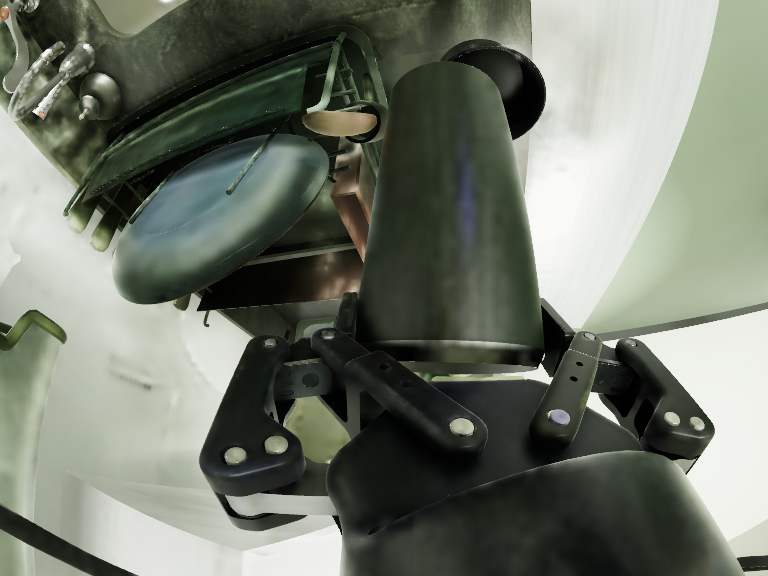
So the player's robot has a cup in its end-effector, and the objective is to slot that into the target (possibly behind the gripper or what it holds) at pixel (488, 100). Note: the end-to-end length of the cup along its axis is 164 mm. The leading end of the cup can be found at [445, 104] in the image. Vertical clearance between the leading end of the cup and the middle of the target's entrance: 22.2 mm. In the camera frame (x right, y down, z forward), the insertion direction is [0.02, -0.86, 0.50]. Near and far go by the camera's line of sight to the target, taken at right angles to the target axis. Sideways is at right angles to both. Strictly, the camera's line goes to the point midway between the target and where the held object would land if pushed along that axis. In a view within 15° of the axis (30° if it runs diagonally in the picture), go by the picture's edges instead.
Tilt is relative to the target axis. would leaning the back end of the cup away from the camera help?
no

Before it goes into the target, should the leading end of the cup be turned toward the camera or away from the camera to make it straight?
away

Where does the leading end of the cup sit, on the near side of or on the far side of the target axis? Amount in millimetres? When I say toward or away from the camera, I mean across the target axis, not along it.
19 mm to the near side

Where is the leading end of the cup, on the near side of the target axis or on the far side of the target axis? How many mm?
19 mm to the near side
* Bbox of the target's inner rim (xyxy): [431, 49, 543, 145]
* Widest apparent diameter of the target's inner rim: 112 px
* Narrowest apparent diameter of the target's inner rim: 96 px
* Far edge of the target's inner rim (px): [500, 143]
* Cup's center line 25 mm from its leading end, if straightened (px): [450, 125]
